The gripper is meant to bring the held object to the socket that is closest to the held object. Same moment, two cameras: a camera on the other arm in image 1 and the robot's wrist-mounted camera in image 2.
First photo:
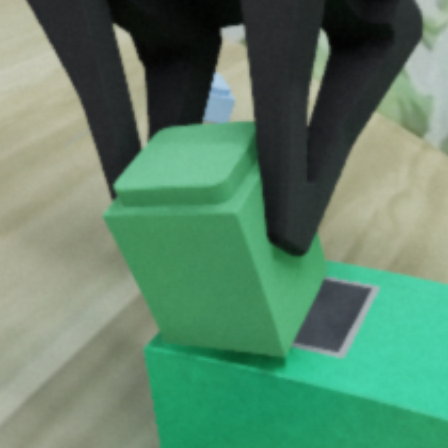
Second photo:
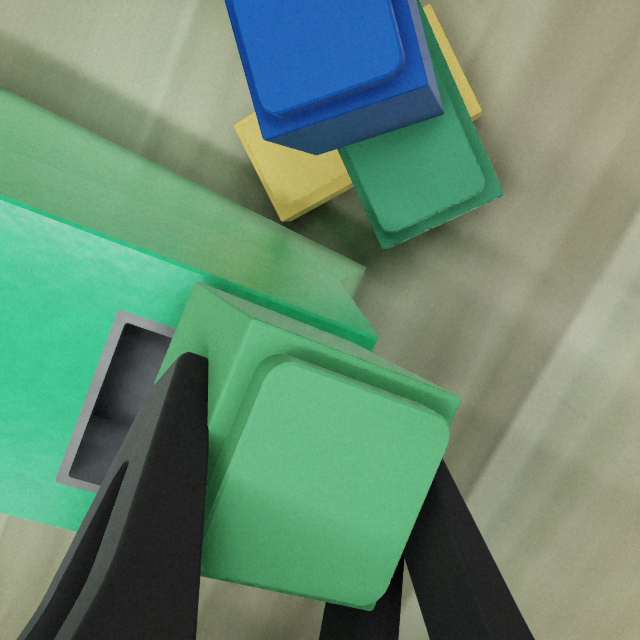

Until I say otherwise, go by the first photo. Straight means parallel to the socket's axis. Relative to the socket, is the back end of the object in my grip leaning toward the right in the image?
No
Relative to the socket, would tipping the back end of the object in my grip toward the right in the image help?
Yes
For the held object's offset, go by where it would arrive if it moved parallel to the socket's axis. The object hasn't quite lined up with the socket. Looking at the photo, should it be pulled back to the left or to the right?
It should be pulled back to the right.
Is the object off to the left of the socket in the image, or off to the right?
It's off to the left.
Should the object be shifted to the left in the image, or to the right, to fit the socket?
It should be shifted to the right.
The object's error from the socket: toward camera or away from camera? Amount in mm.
Toward camera, 9.0 mm.
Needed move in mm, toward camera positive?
-9.0 mm
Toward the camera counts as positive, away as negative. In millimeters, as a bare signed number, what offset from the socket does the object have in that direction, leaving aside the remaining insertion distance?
9.0
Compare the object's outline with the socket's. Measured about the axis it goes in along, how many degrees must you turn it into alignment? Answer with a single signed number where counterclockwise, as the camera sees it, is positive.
+2 degrees
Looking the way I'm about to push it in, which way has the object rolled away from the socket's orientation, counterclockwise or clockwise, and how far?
Clockwise, 2°.
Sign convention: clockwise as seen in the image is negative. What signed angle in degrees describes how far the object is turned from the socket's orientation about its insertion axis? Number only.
-2
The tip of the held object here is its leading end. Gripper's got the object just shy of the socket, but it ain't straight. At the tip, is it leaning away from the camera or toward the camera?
Away
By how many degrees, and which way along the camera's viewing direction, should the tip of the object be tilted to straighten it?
8° toward the camera
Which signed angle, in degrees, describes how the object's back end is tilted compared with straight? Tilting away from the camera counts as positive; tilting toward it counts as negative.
-8°
